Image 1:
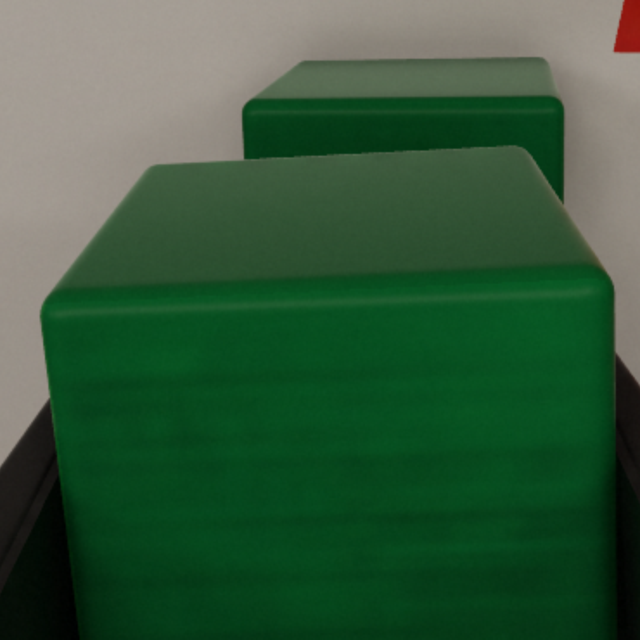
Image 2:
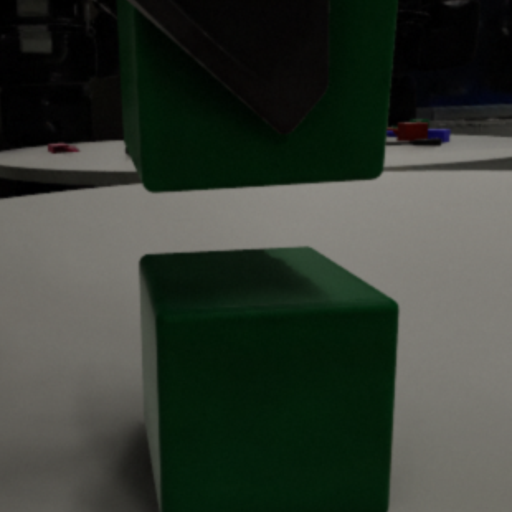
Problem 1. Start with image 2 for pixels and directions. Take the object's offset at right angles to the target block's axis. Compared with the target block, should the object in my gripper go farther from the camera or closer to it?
It should go closer to the camera.
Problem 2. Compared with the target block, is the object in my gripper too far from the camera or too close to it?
It's too far from the camera.
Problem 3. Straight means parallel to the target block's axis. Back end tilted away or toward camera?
toward
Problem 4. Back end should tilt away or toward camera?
away
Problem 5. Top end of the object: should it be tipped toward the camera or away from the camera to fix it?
away
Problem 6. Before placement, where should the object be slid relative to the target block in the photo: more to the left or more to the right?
It should be slid more to the right.
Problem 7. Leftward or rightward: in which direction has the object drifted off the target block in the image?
Leftward
